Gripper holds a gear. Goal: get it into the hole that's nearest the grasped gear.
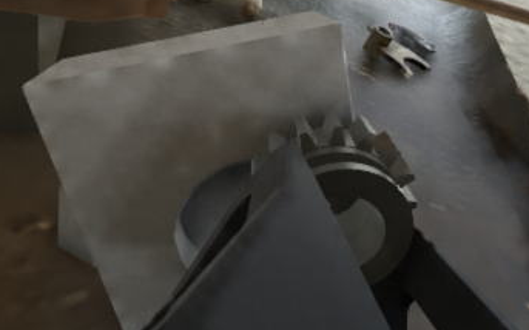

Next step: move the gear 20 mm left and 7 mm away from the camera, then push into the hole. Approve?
No. Tilt the gear's back end 5.5° right, pivoting on its leading end. Then make that move, and push it straight in.
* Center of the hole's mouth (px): (256, 231)
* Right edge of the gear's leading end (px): (402, 162)
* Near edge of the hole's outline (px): (229, 163)
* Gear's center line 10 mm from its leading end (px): (332, 205)
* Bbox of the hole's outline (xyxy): [176, 159, 331, 295]
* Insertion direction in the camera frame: [-0.20, -0.36, 0.91]
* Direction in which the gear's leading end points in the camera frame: [-0.12, -0.39, 0.91]
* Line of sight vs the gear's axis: 28.8°
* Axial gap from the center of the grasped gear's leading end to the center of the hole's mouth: 2 mm
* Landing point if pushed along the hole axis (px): (324, 181)
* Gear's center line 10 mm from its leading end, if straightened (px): (336, 204)
